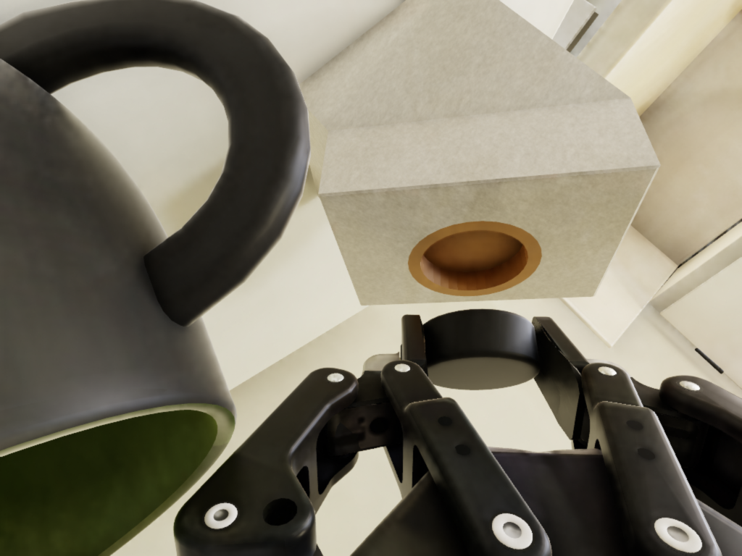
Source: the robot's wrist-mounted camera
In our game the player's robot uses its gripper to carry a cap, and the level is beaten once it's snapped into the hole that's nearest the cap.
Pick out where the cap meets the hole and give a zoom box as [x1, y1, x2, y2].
[350, 140, 590, 380]
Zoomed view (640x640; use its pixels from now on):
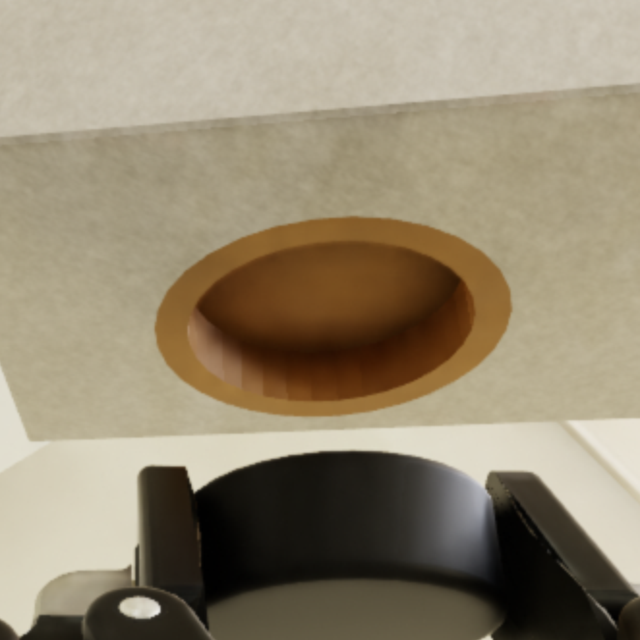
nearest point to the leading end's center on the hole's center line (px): (344, 510)
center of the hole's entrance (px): (328, 329)
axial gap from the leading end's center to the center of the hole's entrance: 31 mm
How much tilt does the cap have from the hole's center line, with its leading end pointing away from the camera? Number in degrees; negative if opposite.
-4
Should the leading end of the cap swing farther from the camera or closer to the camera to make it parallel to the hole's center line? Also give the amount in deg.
farther, 4 degrees
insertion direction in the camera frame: [0.05, -0.84, 0.54]
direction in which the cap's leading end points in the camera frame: [0.04, -0.87, 0.49]
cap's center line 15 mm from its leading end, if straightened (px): (340, 610)
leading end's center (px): (331, 510)
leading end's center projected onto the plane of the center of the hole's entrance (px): (316, 329)
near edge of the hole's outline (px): (321, 241)
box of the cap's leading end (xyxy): [181, 445, 491, 561]
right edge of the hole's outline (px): (475, 315)
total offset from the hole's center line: 2 mm
